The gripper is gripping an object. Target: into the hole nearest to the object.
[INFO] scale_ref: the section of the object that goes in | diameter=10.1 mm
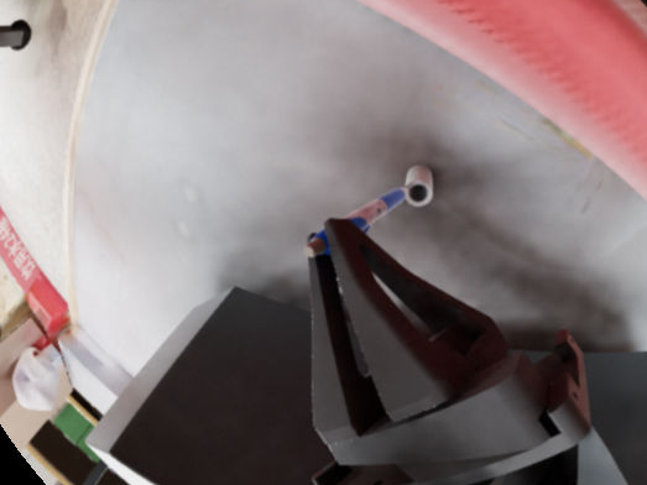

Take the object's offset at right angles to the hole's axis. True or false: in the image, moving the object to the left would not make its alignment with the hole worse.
False

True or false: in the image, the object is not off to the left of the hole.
False

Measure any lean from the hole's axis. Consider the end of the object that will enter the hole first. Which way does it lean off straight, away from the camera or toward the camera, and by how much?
Away from the camera, 9.0°

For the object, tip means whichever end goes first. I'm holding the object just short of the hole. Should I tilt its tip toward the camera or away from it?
Toward the camera.

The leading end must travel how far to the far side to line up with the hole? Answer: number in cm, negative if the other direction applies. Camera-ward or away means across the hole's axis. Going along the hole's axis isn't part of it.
0.22

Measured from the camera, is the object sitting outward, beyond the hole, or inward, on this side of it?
Inward

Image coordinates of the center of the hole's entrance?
[418, 193]

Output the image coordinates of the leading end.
[405, 190]

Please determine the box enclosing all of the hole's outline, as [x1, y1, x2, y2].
[409, 185, 426, 201]

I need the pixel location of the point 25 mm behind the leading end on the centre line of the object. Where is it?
[396, 196]

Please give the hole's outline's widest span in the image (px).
17

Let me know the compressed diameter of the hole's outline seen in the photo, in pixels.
16

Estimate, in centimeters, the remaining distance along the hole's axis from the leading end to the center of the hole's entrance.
Hard to tell from this far: about 0.00 to 2.20 cm. A closer look would help.

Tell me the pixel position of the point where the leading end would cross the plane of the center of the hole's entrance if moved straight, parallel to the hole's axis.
[406, 189]
